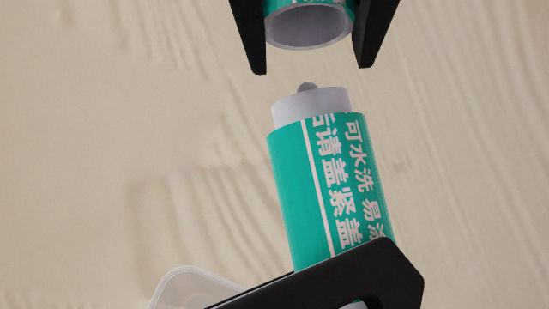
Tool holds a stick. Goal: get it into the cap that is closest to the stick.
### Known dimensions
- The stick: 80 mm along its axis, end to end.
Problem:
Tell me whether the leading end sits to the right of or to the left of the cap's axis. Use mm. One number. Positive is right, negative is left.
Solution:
-2

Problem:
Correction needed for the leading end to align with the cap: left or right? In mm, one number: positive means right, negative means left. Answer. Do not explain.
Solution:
2

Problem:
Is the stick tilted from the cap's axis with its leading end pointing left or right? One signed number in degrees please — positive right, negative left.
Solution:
-6

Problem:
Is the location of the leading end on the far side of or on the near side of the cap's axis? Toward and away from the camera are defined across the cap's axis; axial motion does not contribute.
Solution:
near side

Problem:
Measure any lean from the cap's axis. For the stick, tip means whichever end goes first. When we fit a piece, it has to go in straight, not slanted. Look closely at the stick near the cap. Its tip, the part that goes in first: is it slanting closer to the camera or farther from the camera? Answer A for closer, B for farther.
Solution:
A

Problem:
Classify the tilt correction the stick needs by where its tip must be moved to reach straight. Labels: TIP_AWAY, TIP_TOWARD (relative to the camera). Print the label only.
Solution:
TIP_AWAY

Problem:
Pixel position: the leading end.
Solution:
(305, 82)

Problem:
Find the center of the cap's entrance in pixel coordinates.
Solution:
(307, 26)

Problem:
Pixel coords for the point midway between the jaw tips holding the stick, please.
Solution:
(370, 268)

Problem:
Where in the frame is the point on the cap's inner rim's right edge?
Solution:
(348, 21)

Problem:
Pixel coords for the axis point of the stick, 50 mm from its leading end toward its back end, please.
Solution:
(351, 280)

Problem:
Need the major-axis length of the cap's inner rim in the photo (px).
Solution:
81 px

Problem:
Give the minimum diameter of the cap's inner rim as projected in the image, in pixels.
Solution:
41 px

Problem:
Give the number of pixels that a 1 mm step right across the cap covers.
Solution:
3.8

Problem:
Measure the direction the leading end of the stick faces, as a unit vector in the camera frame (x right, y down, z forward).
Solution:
[-0.21, -0.96, 0.19]

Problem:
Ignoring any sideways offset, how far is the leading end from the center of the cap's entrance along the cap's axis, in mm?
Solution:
17 mm

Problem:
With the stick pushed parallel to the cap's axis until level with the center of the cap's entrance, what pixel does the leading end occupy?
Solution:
(299, 24)
